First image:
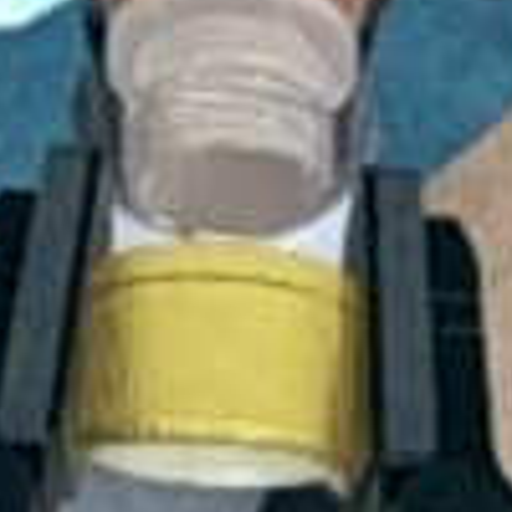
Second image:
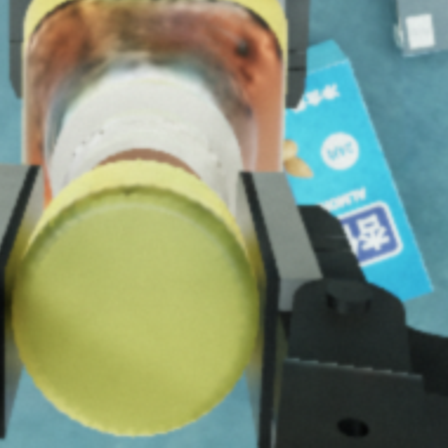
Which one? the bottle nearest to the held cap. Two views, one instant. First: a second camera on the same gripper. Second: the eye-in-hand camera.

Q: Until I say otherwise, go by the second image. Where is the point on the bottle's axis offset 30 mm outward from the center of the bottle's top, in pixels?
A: (133, 300)
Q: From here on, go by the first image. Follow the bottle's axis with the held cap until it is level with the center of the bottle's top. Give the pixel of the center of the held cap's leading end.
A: (228, 184)
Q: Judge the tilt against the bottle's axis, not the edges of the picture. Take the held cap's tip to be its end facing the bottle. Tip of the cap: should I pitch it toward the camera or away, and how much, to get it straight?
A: Away, 8°
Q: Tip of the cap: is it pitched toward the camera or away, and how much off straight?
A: Toward, 8°
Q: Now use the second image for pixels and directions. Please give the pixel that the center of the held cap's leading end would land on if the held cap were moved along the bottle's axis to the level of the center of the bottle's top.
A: (141, 231)
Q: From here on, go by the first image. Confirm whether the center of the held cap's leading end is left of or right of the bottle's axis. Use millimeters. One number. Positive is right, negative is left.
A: 0.1
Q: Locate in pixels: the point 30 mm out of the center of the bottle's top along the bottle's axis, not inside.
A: (219, 424)
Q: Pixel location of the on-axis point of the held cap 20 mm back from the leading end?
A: (214, 454)
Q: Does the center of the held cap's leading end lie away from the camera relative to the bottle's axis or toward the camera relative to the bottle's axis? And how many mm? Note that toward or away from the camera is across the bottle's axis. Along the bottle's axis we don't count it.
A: toward, 2.5 mm
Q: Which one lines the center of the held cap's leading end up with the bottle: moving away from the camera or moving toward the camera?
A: away
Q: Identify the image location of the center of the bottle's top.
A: (226, 194)
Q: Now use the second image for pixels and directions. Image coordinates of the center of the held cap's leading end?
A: (137, 267)
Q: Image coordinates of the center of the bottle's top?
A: (142, 216)
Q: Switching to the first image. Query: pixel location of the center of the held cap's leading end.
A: (224, 285)
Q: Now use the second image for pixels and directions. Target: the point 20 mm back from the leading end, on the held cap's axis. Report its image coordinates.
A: (135, 312)
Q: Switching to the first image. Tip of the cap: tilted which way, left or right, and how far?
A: 2° to the right
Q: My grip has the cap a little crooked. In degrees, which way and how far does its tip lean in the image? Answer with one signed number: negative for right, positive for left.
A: -2°
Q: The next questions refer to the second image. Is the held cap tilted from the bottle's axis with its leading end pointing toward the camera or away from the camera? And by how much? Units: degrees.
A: away, 8°
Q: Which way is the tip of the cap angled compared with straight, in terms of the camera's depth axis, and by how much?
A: Away from the camera, 8°
